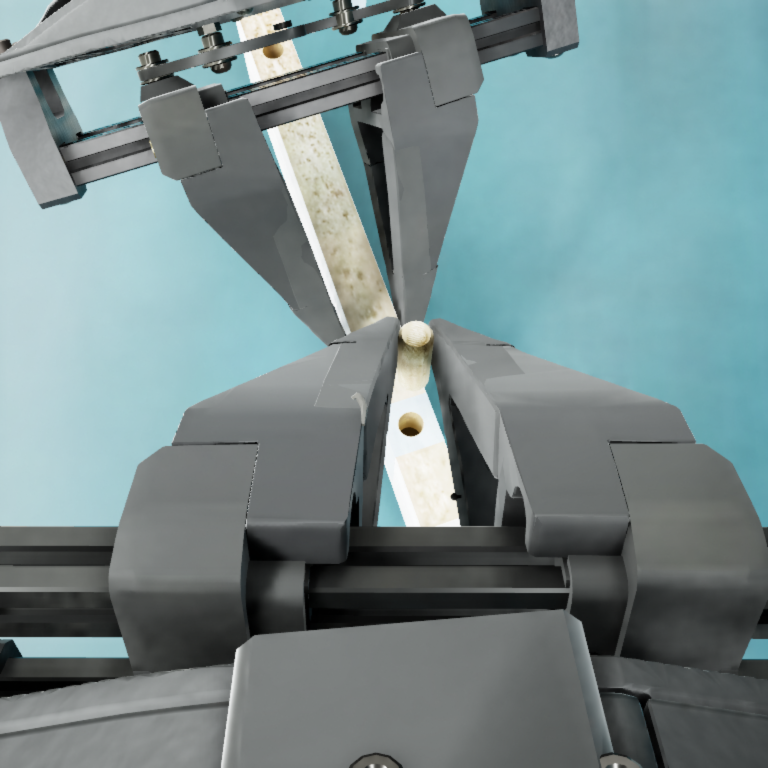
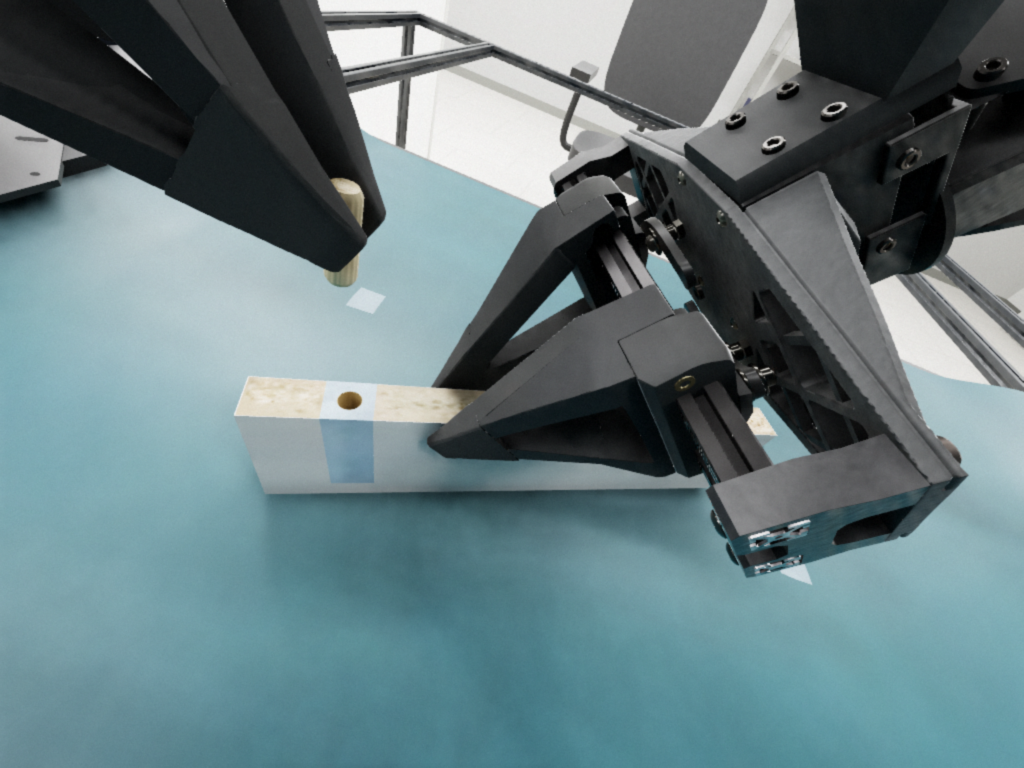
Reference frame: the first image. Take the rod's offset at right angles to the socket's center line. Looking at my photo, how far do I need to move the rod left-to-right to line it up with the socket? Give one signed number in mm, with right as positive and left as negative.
+0.7 mm

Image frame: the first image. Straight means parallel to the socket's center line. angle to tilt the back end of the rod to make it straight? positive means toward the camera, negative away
+4°

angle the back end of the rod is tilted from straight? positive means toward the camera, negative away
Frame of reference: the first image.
-4°

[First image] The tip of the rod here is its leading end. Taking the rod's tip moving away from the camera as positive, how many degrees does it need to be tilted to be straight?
4°

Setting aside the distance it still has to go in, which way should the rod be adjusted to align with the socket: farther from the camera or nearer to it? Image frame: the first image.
Farther
